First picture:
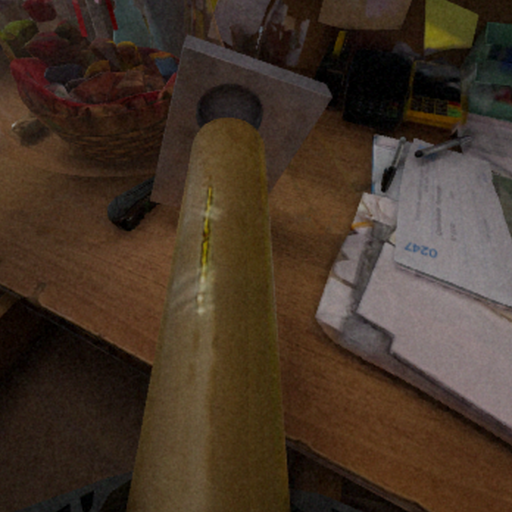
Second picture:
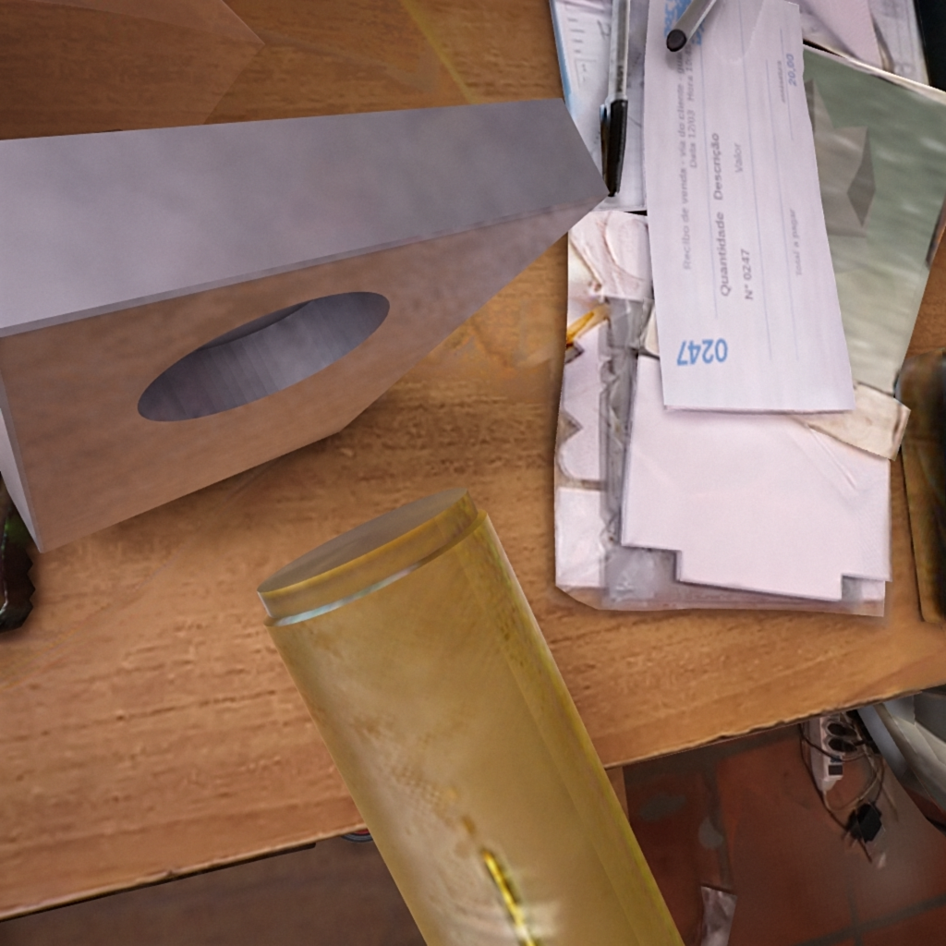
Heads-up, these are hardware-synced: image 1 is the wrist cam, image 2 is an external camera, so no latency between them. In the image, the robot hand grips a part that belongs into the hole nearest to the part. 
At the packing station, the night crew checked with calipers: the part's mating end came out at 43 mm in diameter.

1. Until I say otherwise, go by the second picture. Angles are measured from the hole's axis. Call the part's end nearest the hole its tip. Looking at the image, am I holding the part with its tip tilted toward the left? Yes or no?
No
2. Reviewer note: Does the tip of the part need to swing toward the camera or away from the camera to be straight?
The tip needs to swing 6° away from the camera.
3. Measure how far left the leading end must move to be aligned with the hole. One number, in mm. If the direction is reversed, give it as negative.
0.3
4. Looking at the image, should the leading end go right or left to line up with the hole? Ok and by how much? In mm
left, 0.3 mm
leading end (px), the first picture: (228,145)
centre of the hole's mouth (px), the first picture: (229,115)
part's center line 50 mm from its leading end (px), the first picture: (224,214)
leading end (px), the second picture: (364,535)
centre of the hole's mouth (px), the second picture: (272,361)
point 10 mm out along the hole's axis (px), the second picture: (298,411)
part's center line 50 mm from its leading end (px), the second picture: (480,775)
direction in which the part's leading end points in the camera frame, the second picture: [-0.41, -0.90, -0.11]
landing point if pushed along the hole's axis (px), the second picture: (273,359)
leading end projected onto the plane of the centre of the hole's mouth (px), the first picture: (229,114)
